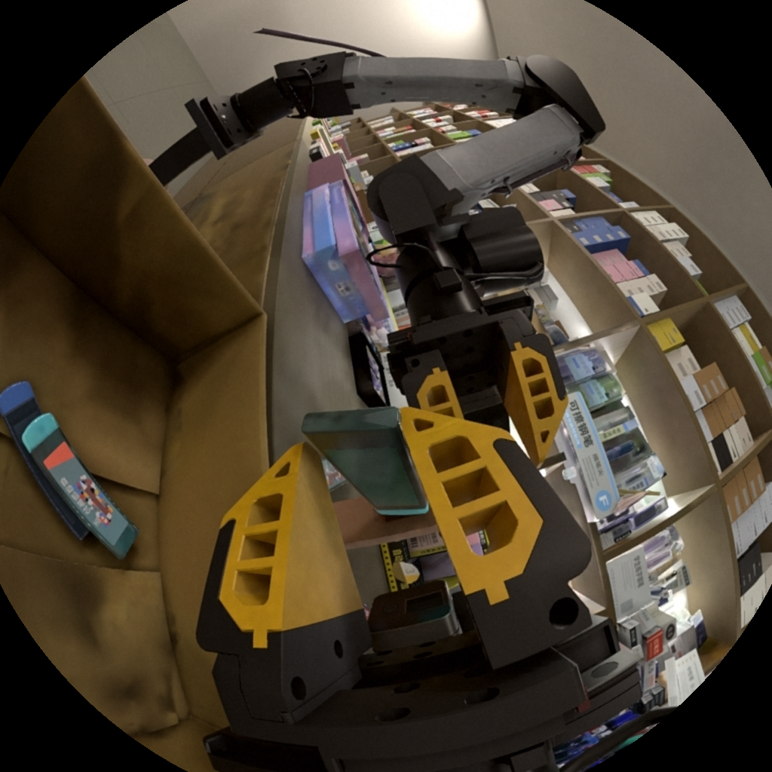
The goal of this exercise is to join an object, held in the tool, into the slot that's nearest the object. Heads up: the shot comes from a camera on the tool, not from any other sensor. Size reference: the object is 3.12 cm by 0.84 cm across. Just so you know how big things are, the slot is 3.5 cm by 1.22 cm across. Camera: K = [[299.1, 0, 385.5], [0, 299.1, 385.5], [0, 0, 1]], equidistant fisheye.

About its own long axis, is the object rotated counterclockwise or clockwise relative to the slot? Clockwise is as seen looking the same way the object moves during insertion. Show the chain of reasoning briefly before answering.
Across its leading end, its midline runs from x=388, y=509 to x=420, y=508
Matched to the slot, that would run from x=388, y=512 to x=420, y=505
So it's rolled about 11° clockwise
Answer: Clockwise

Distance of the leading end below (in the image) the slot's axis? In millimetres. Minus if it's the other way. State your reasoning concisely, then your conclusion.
Leading end at x=404, y=508, slot at x=398, y=510
Gap along the axis ≈ 9.0 mm
Pushed straight in, it lands at x=407, y=511
Its miss has a component of 1.4 px down in the image
Scale that way ≈ 1.47 px/mm
Offset = 1.4 / 1.47 = 1.0 mm
Answer: 1.0

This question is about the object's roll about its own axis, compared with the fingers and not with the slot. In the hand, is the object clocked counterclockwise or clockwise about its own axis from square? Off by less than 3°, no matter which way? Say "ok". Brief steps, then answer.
Across its leading end, its midline runs from x=388, y=509 to x=420, y=508
Square in the fingers, that would run from x=388, y=513 to x=419, y=504
So it's rolled about 16° clockwise
Answer: Clockwise

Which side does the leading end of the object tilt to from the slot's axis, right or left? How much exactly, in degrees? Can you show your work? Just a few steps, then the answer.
Leading end at x=404, y=508
50 mm back along its center line: x=388, y=485
If it were straight, that would be at x=378, y=492
The difference has a component of 9.8 px right
At about 2.02 px/mm, that's 9.8 / 2.02 = 4.9 mm
Its rear end leans asin(4.9 / 50) = 6° that way, so its leading end points left
Answer: 6° left

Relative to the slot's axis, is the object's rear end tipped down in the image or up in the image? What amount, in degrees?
4° up

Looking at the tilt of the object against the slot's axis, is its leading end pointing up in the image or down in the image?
Down

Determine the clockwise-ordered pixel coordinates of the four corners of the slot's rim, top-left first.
x=372, y=507, x=421, y=495, x=425, y=512, x=374, y=524

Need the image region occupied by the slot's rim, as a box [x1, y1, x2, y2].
[372, 495, 425, 524]

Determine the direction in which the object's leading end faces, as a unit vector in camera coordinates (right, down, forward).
[0.20, 0.59, 0.78]

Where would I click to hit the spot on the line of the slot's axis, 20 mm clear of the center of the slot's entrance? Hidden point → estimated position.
x=389, y=505
